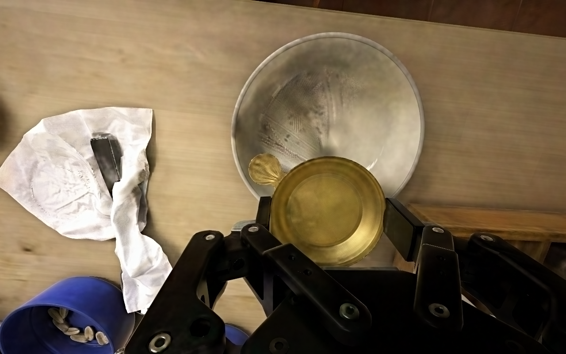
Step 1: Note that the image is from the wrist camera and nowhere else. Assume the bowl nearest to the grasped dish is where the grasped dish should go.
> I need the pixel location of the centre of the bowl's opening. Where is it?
(328, 140)
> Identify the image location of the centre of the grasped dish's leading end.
(324, 210)
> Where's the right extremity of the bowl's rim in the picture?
(421, 140)
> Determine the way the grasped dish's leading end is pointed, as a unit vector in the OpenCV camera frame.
[-0.02, -0.15, 0.99]
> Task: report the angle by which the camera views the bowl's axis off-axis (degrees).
13.5
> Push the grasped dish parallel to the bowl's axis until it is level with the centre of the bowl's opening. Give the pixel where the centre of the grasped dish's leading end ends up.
(318, 195)
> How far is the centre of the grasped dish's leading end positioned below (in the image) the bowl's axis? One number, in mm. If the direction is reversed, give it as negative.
43.1
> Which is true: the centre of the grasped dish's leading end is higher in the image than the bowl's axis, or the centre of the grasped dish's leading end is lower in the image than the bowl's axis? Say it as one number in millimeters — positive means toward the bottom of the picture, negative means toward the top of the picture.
43.1
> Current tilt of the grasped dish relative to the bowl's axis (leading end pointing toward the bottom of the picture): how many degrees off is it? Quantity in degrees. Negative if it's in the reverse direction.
7.2
